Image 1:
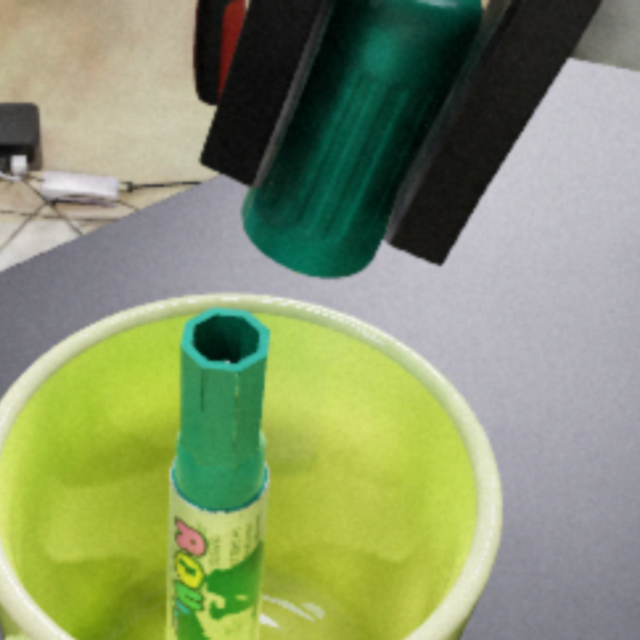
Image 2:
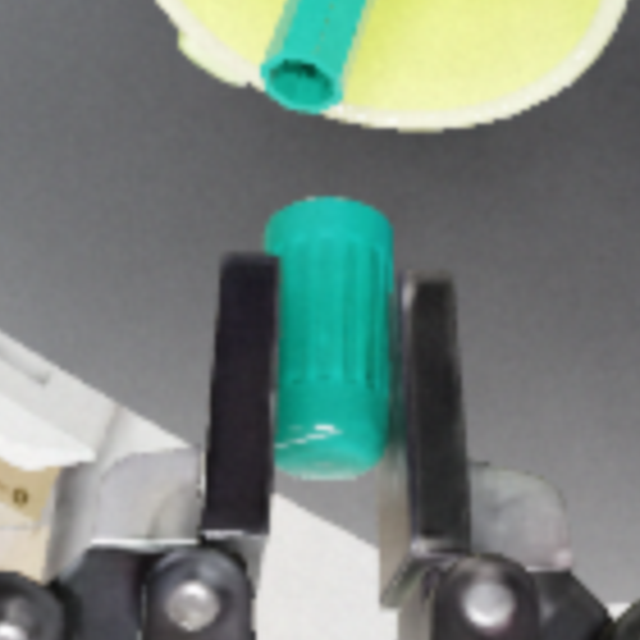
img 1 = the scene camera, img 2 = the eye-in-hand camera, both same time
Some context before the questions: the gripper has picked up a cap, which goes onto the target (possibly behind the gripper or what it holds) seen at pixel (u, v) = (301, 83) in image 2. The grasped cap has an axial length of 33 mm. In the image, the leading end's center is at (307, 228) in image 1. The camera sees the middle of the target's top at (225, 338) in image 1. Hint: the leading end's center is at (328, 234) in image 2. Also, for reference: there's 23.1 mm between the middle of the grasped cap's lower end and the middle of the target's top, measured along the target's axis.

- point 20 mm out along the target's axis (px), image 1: (230, 224)
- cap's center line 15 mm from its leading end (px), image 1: (352, 126)
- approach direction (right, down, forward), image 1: [-0.02, 0.62, 0.79]
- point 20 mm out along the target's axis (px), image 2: (262, 190)
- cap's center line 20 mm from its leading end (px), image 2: (325, 368)
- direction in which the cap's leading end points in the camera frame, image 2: [0.04, -0.77, 0.63]
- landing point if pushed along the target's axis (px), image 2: (367, 107)
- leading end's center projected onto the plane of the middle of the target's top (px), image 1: (292, 362)

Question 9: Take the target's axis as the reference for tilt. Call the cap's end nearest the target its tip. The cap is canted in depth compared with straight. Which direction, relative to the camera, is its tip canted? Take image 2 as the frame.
Away from the camera

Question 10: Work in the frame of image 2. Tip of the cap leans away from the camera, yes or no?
Yes

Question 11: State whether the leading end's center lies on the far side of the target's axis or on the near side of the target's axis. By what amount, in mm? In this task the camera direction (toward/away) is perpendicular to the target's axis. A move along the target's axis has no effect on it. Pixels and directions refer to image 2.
0.5 mm to the far side

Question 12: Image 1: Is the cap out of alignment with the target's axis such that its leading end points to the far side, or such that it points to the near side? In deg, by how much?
2° to the far side

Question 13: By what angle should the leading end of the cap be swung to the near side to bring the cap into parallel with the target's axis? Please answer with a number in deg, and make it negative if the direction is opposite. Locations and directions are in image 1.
2
